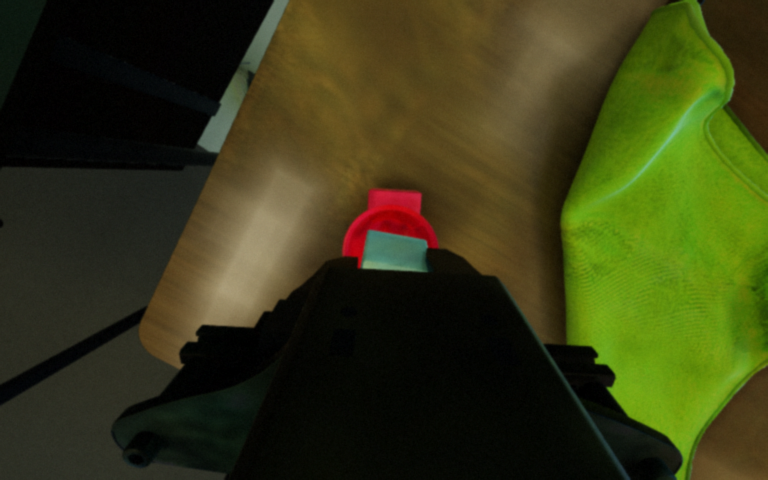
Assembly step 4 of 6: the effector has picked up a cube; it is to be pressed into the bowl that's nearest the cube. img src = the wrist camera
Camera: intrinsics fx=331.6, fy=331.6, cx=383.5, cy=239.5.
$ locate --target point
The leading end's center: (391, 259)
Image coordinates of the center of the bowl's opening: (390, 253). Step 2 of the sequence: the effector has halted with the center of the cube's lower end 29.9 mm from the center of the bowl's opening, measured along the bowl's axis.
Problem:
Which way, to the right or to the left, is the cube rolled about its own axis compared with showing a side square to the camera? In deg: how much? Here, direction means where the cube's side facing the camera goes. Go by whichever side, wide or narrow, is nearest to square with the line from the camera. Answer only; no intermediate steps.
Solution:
12° right

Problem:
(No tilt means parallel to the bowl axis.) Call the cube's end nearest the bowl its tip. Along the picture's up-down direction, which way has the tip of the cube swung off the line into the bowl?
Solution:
Upward

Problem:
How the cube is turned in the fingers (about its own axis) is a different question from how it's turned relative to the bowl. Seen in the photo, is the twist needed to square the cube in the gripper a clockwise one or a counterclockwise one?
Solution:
It's a counterclockwise twist.

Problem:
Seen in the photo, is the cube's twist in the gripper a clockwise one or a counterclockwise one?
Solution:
It's a clockwise twist.

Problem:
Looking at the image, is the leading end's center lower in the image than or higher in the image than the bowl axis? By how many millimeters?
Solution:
4.3 mm higher

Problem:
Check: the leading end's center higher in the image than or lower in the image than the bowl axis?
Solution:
higher
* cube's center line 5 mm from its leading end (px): (391, 266)
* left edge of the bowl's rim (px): (347, 252)
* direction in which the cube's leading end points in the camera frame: [0.02, -0.46, 0.89]
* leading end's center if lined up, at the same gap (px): (390, 270)
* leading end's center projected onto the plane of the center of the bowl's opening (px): (390, 244)
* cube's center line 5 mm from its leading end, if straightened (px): (391, 262)
